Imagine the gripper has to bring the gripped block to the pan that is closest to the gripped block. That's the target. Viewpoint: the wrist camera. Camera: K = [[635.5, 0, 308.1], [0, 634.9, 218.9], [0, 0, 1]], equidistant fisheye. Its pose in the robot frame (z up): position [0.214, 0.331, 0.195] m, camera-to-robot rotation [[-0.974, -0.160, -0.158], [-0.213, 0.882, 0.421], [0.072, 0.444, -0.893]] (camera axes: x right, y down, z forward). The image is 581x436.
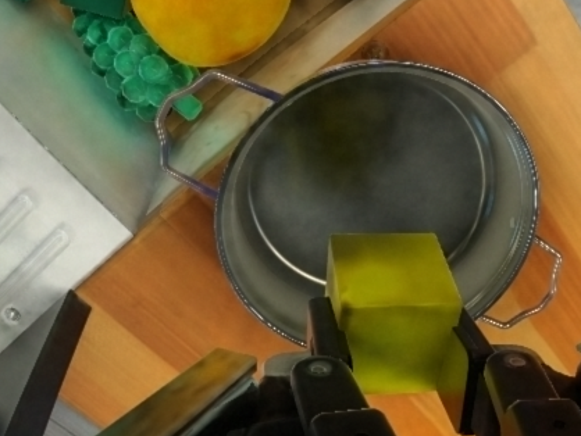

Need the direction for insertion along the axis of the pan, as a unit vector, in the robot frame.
[0.00, 0.00, -1.00]
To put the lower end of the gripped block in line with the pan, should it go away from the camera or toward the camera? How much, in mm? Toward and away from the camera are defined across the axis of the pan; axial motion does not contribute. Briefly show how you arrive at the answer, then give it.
Leading end at [377, 278], pan at [384, 227]
Gap along the axis ≈ 18.6 mm
Pushed straight in, it lands at [366, 245]
Its miss has a component of 11.6 px away from the camera
Scale that way ≈ 2.92 px/mm
Offset = 11.6 / 2.92 = 4.0 mm
Answer: 4.0 mm toward
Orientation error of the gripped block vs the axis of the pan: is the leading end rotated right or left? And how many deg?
2° right
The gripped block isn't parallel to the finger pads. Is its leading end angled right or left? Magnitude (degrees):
1° left
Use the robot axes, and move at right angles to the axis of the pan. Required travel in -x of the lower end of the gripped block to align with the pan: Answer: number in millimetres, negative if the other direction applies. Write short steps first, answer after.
Move right ≈ 6.7 mm, along [-0.85, -0.53, 0.00]
Move away from the camera ≈ -4.0 mm, along [-0.53, 0.85, 0.00]
x: 6.7 × -0.85 + -4.0 × -0.53 = -3.6 mm
Answer: 3.6
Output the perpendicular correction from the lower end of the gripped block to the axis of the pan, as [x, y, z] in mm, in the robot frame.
[-3.5, -6.9, 0.0]
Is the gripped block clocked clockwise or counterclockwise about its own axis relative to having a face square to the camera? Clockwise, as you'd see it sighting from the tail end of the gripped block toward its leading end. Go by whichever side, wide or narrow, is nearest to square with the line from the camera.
Clockwise
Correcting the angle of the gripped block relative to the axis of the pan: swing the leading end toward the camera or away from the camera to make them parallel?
Away
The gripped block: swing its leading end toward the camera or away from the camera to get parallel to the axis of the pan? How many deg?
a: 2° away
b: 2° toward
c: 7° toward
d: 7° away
d
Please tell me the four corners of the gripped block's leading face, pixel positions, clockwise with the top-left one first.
[329, 232], [435, 231], [418, 317], [322, 320]
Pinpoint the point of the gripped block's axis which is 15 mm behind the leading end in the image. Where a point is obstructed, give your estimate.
[386, 314]
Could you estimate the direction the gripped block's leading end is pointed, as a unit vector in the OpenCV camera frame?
[-0.07, -0.55, 0.83]
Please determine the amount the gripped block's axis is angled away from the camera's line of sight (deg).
40
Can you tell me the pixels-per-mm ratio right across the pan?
3.4
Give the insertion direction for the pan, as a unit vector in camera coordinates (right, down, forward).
[-0.07, -0.44, 0.89]
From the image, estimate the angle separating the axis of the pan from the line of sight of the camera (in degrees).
29
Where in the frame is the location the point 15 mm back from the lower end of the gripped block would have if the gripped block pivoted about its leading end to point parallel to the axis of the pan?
[386, 309]
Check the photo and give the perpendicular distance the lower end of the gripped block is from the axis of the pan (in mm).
7.7
